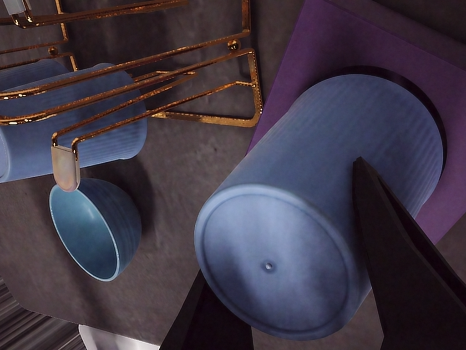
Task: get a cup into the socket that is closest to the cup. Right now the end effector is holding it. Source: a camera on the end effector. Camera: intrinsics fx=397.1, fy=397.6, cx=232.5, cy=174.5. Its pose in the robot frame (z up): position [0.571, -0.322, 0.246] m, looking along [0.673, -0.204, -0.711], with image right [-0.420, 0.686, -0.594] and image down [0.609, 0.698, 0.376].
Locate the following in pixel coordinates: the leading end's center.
(353, 154)
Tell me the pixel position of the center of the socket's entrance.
(359, 145)
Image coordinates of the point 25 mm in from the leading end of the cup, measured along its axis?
(340, 171)
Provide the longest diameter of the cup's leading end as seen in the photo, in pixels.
165
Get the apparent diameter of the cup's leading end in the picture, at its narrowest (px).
150
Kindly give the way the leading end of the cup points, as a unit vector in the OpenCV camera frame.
[0.49, -0.37, 0.79]
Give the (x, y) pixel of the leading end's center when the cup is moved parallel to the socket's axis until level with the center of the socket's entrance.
(360, 148)
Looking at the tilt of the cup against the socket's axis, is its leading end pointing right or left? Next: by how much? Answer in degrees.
7° left
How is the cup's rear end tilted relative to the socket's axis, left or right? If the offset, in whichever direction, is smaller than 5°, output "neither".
Right
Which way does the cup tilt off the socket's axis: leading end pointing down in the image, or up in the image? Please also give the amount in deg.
3° down
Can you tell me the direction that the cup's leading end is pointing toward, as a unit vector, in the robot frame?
[0.10, -0.08, -0.99]
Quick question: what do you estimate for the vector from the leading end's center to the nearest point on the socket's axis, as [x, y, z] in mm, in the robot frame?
[-1.0, -1.4, 0.0]
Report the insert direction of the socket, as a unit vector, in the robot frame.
[0.00, 0.00, -1.00]
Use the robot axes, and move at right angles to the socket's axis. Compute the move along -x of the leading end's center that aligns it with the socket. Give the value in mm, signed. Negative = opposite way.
1.0
